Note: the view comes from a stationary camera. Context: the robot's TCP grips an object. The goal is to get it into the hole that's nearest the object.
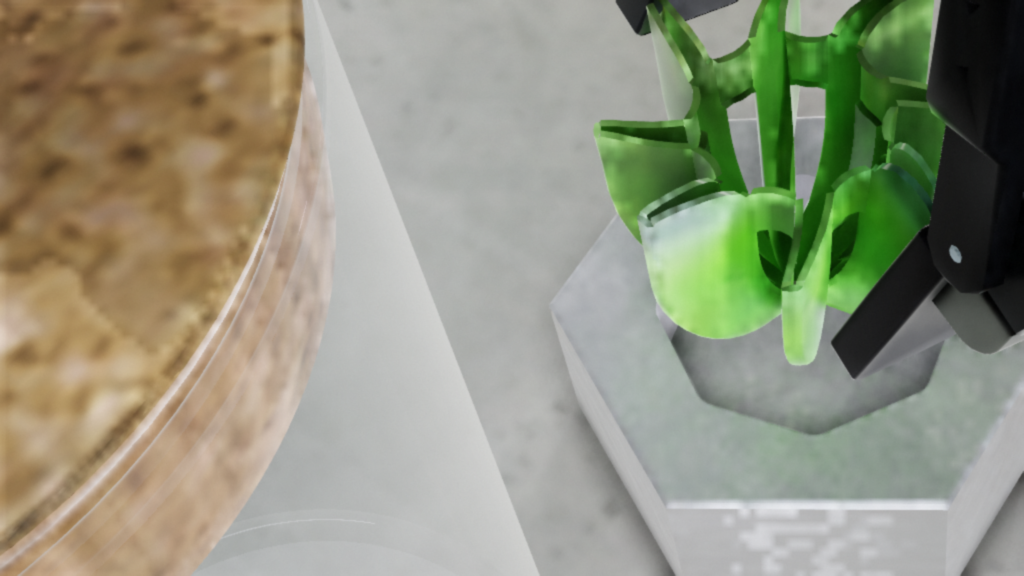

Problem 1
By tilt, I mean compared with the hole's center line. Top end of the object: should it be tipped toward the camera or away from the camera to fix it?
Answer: toward
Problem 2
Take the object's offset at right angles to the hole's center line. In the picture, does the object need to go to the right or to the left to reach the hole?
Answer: It needs to go to the right.
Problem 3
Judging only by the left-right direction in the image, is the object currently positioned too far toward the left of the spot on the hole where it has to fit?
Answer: Yes
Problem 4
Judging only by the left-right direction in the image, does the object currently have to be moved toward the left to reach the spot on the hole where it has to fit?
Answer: No
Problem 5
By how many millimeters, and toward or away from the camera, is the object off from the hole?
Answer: 2 mm toward the camera.
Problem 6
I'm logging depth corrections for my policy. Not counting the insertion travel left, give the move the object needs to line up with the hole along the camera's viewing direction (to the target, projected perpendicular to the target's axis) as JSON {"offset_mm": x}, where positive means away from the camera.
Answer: {"offset_mm": 2}
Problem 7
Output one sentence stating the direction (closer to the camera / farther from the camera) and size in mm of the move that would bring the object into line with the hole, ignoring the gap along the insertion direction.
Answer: Move it 2 mm farther from the camera.
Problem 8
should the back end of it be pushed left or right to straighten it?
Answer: left
